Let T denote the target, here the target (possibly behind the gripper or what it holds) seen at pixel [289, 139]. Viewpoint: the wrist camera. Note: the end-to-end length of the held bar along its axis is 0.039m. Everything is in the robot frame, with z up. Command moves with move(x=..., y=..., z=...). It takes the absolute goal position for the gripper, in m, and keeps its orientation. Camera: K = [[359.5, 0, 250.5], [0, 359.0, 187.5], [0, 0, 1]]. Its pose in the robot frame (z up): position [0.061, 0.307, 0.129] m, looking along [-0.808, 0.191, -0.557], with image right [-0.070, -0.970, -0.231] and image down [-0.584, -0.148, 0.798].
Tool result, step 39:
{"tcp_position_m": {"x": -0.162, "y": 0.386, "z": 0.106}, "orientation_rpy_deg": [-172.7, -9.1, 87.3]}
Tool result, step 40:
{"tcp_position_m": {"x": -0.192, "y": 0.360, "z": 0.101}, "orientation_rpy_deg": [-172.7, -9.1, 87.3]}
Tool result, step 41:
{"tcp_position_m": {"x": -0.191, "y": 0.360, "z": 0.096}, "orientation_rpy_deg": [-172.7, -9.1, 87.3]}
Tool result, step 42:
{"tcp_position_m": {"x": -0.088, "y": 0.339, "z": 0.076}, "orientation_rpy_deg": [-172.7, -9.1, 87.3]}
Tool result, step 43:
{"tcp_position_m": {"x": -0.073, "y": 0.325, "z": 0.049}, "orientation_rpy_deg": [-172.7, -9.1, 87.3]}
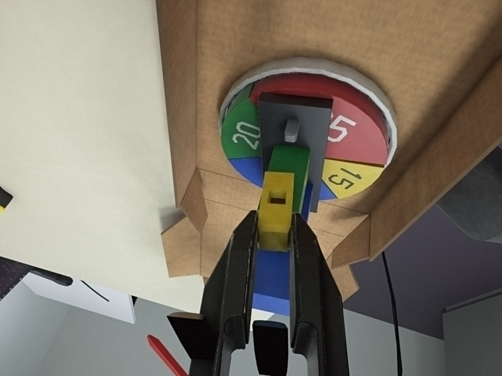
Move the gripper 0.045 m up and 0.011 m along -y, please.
move(x=-0.073, y=0.314, z=0.094)
